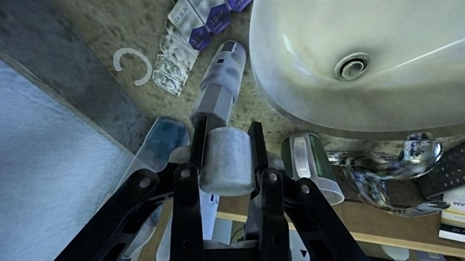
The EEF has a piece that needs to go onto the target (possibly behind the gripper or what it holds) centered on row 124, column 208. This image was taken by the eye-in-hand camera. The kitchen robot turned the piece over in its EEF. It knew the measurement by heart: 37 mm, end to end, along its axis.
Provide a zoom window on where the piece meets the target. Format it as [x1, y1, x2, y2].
[180, 70, 310, 200]
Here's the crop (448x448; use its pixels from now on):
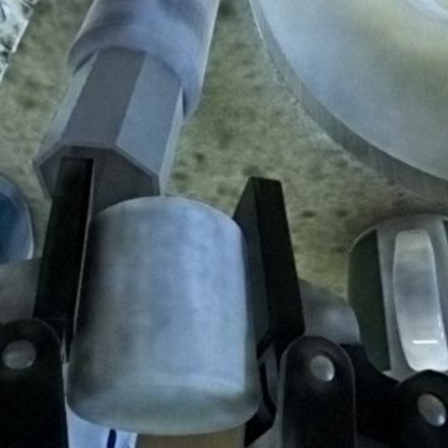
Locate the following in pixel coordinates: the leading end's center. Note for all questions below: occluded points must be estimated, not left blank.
(164, 240)
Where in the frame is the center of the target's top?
(98, 187)
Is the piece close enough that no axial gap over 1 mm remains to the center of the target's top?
No
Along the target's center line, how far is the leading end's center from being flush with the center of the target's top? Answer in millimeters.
7.7 mm
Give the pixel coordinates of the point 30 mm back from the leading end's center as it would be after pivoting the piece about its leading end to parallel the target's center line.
(136, 373)
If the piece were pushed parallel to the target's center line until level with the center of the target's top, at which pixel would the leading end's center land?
(170, 213)
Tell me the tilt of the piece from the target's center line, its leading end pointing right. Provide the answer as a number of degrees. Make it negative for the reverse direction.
-9
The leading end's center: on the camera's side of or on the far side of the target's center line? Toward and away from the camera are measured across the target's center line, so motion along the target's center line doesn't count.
Far side
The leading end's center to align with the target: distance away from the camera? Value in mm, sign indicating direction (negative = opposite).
-2.1
